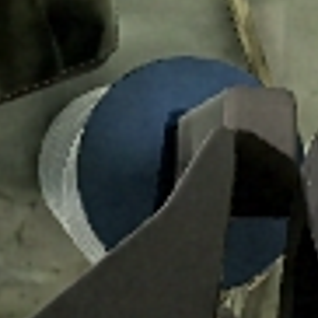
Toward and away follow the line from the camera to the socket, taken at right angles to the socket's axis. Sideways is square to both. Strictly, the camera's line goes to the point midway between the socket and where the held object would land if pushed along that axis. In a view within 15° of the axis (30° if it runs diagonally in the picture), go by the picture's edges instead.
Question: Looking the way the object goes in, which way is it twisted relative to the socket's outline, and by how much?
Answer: Counterclockwise, 8°
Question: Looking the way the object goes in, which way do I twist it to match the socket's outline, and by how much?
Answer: Clockwise, 8°
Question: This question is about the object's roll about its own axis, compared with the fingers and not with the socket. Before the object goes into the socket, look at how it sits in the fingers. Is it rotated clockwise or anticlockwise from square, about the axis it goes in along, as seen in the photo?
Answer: It's rotated anticlockwise from square.
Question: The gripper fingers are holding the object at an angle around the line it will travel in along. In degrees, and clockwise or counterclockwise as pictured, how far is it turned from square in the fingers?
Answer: 11 degrees, counterclockwise
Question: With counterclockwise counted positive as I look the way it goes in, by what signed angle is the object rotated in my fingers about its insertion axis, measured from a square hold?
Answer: 11°
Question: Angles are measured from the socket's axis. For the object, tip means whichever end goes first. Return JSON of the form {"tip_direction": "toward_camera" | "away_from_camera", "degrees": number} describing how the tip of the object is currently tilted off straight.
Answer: {"tip_direction": "away_from_camera", "degrees": 4}
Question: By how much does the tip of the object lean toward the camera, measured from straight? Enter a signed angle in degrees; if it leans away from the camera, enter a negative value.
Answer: -4°
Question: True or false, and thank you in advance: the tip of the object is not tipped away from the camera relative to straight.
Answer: False
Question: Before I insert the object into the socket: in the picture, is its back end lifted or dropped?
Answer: Dropped
